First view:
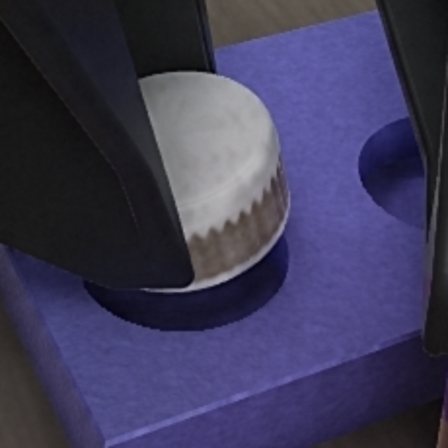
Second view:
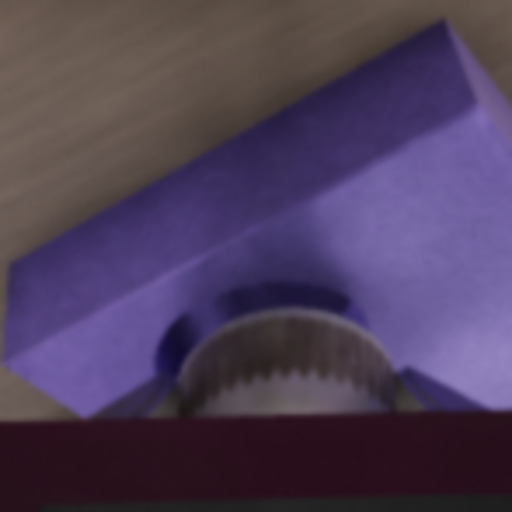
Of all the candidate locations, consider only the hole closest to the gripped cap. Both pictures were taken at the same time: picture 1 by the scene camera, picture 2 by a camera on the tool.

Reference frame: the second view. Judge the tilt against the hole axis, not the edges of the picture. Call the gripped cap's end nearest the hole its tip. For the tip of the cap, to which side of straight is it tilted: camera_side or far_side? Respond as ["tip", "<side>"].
["tip", "far_side"]
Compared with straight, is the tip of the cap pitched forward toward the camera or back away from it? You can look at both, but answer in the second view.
The tip is pitched back away from the camera.
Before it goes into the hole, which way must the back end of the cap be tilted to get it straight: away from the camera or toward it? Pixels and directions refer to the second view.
The back end must be tilted 10° away from the camera.
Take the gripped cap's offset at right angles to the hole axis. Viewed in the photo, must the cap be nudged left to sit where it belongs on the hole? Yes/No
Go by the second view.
Yes
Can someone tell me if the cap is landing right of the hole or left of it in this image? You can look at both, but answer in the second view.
It's landing right of it.
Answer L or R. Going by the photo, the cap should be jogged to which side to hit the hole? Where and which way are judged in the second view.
L
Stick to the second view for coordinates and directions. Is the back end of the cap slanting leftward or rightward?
It slants leftward.
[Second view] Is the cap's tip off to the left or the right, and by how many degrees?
The right, 6°
